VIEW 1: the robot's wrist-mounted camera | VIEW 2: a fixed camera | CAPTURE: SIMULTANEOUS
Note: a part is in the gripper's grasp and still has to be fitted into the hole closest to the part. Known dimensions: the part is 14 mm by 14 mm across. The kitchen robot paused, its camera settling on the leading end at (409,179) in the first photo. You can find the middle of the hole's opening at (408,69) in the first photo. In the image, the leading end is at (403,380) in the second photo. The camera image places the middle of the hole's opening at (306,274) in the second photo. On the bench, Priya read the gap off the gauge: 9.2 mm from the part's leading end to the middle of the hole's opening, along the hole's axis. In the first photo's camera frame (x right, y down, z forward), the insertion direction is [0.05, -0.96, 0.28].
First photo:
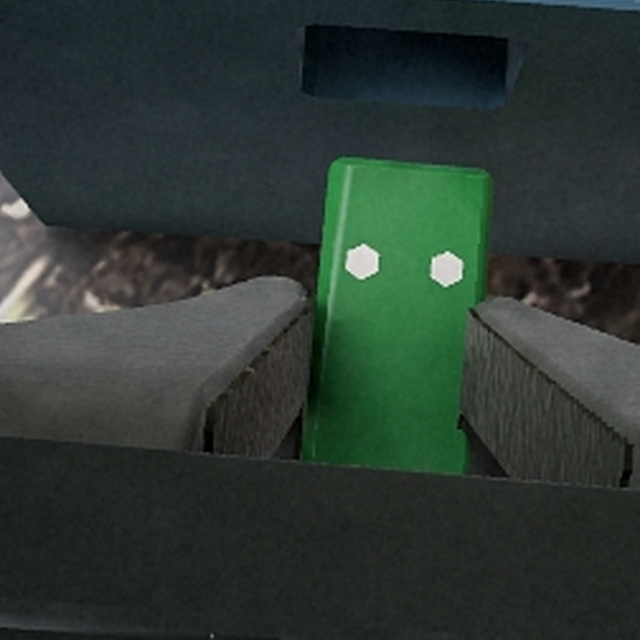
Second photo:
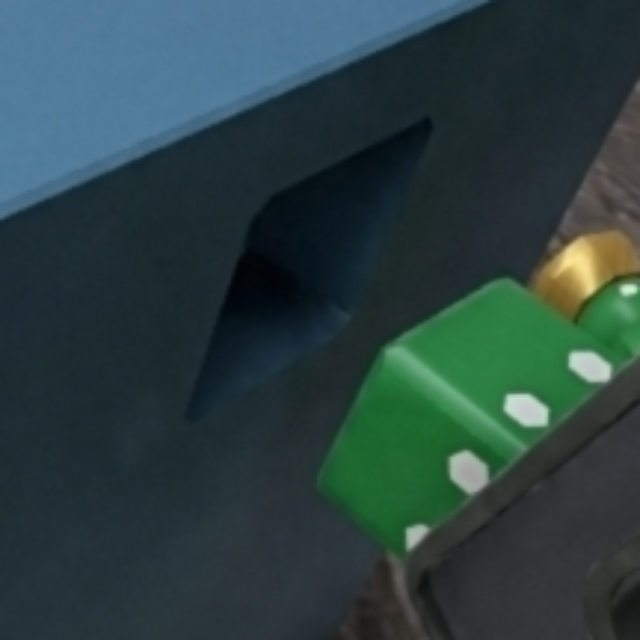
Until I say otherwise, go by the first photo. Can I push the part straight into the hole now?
Not yet. Move the part 3.1 mm towards the camera. Then push it straight in.

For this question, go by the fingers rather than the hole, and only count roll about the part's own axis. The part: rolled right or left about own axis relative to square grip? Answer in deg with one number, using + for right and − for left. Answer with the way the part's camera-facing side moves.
0
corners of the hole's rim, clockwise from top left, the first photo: (297,22), (532,39), (503,110), (300,96)
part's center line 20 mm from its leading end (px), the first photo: (391,405)
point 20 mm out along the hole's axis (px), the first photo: (396,292)
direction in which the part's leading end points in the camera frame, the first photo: [0.08, -0.97, 0.25]
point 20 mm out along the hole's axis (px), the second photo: (551,447)
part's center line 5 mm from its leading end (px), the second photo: (461,425)
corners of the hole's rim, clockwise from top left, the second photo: (257,202), (441,110), (345,330), (178,431)
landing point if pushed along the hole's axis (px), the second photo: (300,305)
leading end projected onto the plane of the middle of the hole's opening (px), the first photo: (414,81)
